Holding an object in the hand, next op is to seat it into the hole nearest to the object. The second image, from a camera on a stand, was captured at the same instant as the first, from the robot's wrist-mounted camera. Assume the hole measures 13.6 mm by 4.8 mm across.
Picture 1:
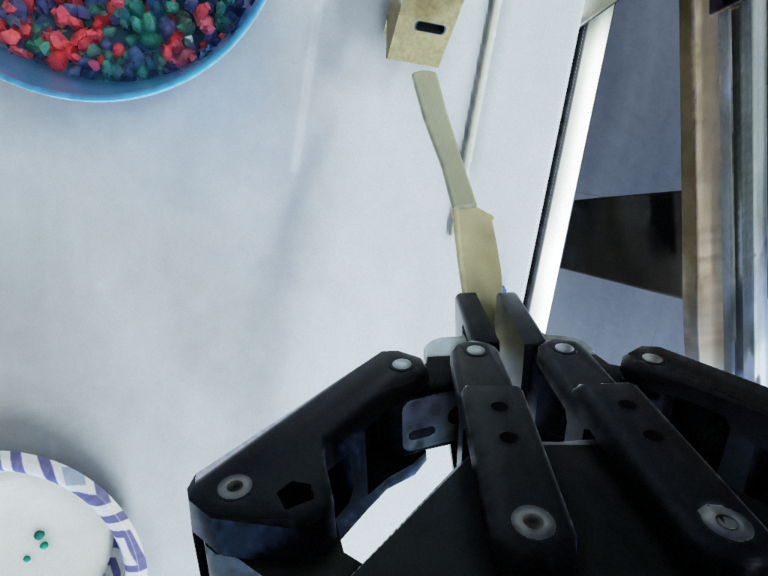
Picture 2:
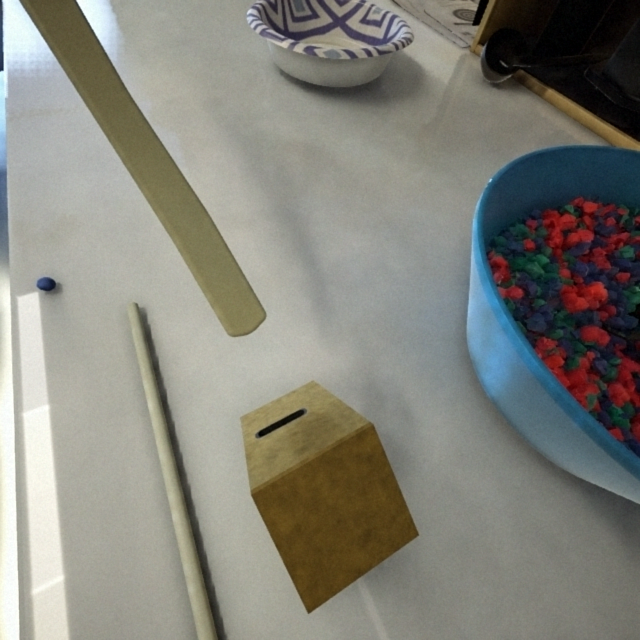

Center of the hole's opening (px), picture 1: (430,27)
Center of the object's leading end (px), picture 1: (423,72)
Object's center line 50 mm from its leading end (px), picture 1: (440,148)
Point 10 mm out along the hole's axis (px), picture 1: (430,43)
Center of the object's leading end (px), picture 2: (252,332)
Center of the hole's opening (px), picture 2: (281,422)
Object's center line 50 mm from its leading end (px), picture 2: (149,144)
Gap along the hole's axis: 25 mm
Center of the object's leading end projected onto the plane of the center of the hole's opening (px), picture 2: (288,414)
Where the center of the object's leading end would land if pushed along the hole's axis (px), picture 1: (422,32)
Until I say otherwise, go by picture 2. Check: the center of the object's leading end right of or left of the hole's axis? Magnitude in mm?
Right, 3 mm
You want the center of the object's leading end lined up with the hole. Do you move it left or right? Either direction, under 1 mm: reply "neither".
Left
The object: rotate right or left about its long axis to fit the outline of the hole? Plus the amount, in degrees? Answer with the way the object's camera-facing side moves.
Left, 8°
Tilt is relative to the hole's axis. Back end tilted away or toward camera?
toward
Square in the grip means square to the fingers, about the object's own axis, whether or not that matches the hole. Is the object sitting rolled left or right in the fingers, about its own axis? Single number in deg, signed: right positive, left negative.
-4
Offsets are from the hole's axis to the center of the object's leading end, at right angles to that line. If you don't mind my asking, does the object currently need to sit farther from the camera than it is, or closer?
closer
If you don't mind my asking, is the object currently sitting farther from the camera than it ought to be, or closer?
farther
